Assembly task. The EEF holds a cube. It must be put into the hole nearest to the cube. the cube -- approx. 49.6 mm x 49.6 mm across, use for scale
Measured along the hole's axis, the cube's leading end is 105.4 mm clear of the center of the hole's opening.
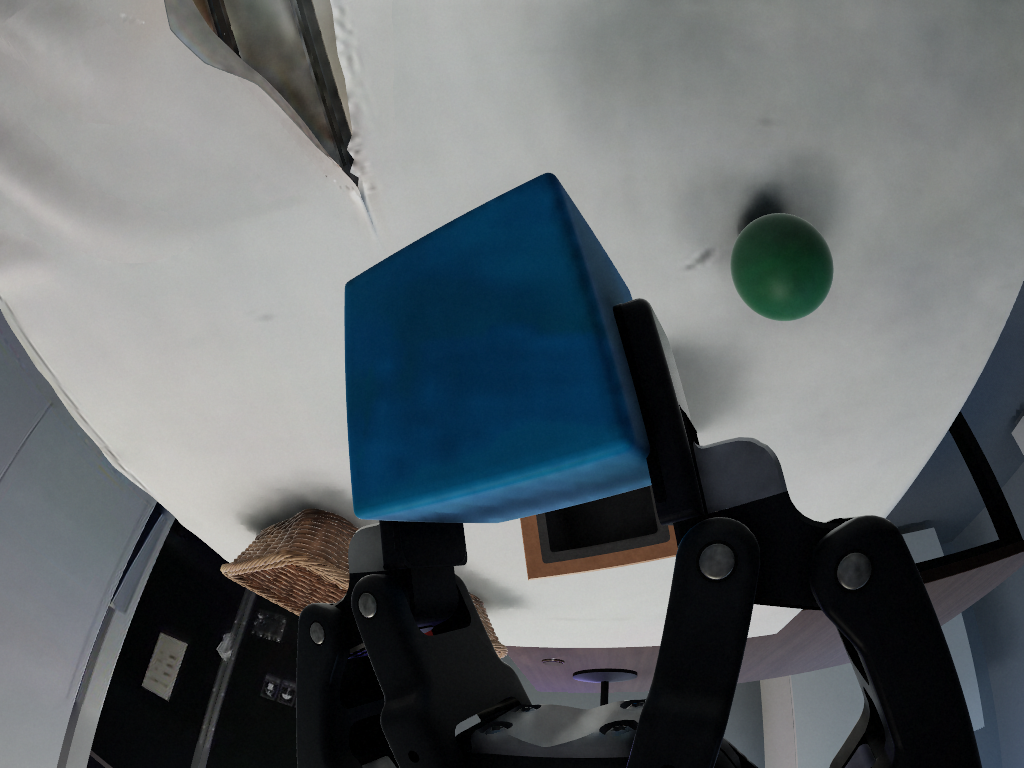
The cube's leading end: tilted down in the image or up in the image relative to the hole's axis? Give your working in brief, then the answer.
Leading end at [563, 406]
30 mm back along its center line: [505, 374]
If it were straight, that would be at [504, 369]
The difference has a component of 4.1 px down in the image
At about 5.07 px/mm, that's 4.1 / 5.07 = 0.8 mm
Its tail end leans asin(0.8 / 30) = 2° that way, so its leading end points up in the image
Answer: Up

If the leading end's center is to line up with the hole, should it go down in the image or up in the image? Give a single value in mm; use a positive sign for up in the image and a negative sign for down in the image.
-21.0

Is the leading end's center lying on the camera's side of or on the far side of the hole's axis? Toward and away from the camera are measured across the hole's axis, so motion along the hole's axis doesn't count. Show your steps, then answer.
Leading end at [563, 406], hole at [593, 488]
Gap along the axis ≈ 105.4 mm
Pushed straight in, it lands at [652, 463]
Its miss has a component of 44.5 px towards the camera
Scale that way ≈ 2.05 px/mm
Offset = 44.5 / 2.05 = 21.7 mm
Answer: Camera's side

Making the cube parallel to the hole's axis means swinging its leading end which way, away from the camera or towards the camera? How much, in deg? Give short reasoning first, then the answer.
Leading end at [563, 406]
30 mm back along its center line: [505, 374]
If it were straight, that would be at [504, 369]
The difference has a component of 2.8 px towards the camera
At about 4.2 px/mm, that's 2.8 / 4.2 = 0.7 mm
Its tail end leans asin(0.7 / 30) = 1° that way, so its leading end points away from the camera
Answer: 1° towards

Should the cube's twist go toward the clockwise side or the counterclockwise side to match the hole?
clockwise

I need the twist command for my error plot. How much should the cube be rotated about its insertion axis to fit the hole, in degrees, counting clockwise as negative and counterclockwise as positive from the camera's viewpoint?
-2°

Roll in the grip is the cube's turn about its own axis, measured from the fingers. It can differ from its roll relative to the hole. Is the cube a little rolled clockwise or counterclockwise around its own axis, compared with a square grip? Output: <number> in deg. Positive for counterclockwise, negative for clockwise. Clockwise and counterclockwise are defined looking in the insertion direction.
+1

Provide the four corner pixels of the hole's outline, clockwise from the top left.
[535, 448], [636, 420], [658, 532], [550, 552]

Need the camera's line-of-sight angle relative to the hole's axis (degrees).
20

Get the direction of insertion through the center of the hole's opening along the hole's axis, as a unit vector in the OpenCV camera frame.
[0.48, 0.29, 0.83]
